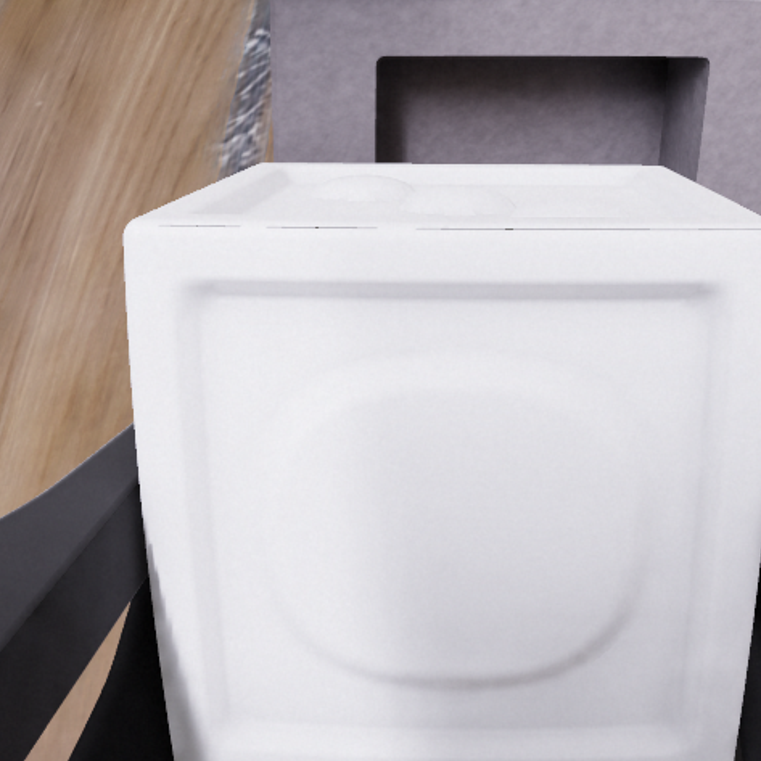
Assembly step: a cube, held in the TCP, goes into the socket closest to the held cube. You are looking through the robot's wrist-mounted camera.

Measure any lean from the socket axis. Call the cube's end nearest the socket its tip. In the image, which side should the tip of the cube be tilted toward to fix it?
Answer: Left

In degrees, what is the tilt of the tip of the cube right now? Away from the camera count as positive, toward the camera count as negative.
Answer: +18°

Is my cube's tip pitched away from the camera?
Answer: Yes.

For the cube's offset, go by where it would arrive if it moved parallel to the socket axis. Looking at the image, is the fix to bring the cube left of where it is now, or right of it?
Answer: The fix is to bring it right.

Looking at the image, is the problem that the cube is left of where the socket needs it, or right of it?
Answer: It's left of it.

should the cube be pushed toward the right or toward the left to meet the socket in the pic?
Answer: toward the right
